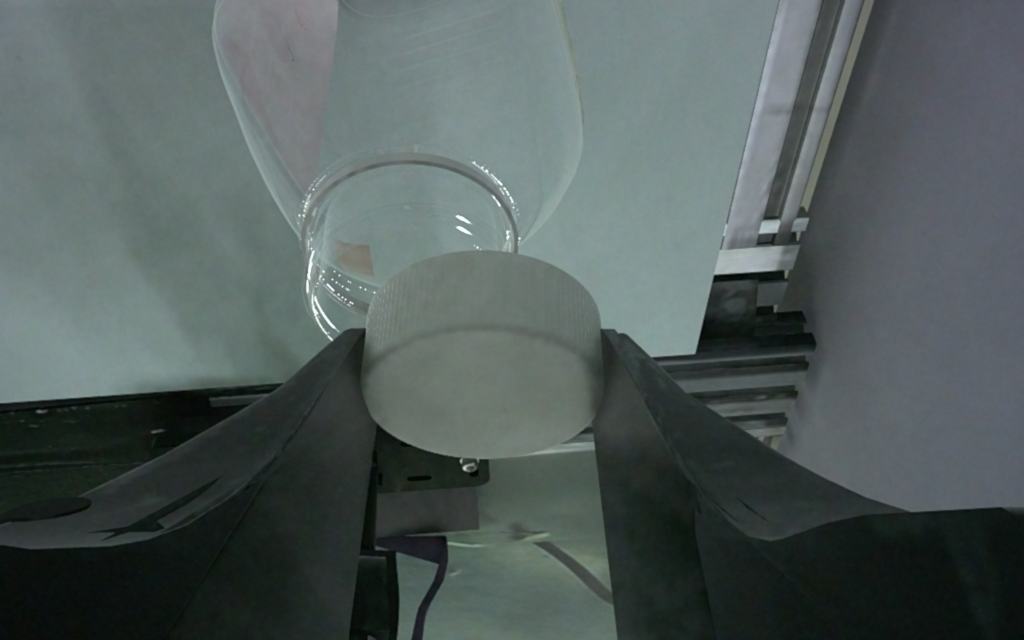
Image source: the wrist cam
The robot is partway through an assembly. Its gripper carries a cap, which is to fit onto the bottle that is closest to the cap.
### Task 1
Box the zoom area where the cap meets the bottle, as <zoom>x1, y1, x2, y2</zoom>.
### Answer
<zoom>220, 0, 830, 610</zoom>
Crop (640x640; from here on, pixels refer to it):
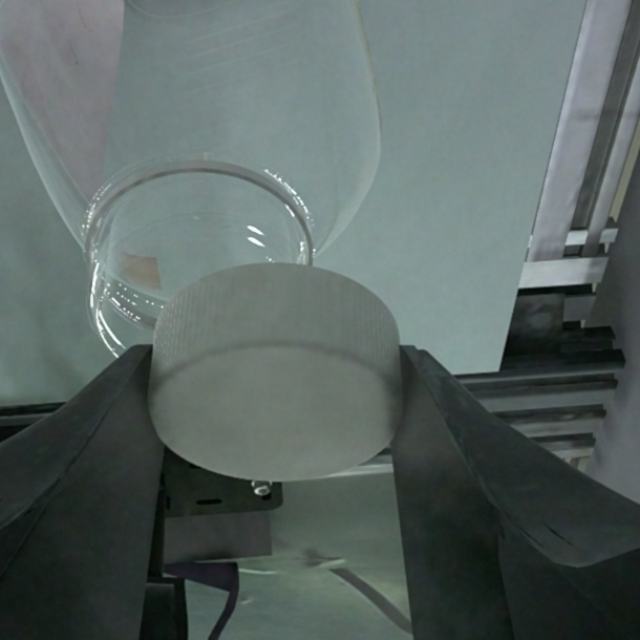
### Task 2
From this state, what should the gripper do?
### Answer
Swing the cap's tail end 4° right and 5° to the near side, pivoting on its leading end. Move the cap 13.2 mm left and 2.3 mm to the near side. Then push it straight on.
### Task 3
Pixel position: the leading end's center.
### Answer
(277,345)
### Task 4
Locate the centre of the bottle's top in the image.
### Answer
(200,319)
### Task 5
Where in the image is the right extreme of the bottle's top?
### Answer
(306,315)
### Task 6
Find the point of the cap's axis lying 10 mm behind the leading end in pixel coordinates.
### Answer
(276,392)
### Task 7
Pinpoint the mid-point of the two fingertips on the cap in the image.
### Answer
(275,344)
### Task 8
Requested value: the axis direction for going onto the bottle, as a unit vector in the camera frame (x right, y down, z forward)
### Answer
[-0.08, -0.73, 0.68]
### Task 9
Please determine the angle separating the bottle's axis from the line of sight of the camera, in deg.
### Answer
46
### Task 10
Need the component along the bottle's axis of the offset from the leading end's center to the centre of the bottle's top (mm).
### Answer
4.8
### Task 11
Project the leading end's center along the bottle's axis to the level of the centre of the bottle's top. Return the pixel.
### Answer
(275,325)
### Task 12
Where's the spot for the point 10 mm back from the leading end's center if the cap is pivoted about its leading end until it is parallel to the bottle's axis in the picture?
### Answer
(280,389)
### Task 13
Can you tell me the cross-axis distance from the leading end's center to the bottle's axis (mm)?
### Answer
13.4
